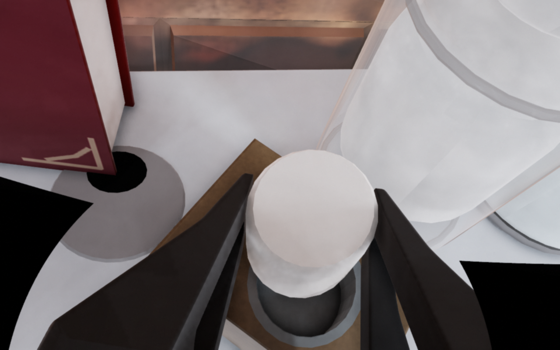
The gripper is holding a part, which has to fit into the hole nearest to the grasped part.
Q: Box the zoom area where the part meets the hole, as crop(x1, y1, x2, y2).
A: crop(170, 130, 390, 350)
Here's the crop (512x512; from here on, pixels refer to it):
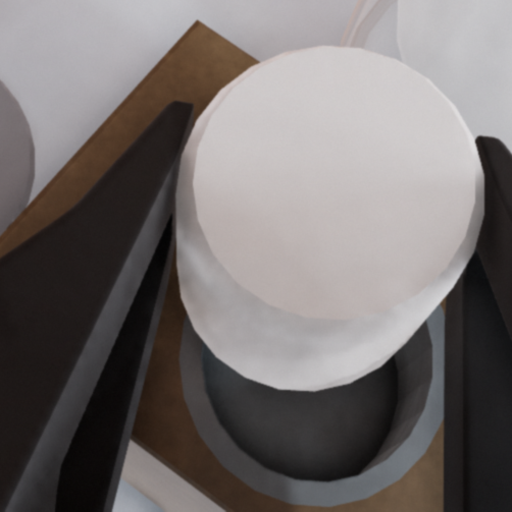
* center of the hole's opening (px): [319, 351]
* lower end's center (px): [307, 254]
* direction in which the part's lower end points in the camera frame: [-0.06, 0.44, 0.90]
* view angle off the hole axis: 21 degrees
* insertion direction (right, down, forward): [-0.19, 0.48, 0.85]
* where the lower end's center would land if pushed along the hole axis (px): [276, 300]
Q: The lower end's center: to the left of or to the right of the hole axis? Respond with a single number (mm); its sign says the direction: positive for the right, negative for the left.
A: -7
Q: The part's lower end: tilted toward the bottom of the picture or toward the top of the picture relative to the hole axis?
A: up
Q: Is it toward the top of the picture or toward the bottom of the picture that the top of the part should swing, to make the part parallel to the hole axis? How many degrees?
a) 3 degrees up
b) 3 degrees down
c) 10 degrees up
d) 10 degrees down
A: a
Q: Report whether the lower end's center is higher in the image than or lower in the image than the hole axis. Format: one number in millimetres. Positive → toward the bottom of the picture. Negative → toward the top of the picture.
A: -8
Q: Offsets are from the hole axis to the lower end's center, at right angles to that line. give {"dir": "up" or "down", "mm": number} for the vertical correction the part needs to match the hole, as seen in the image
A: {"dir": "down", "mm": 8}
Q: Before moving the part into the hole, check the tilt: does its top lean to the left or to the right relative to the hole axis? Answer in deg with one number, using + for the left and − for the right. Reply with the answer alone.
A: 8
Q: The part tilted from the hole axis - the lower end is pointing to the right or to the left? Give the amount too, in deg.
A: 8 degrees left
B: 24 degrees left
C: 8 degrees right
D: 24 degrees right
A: C
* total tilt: 8 degrees
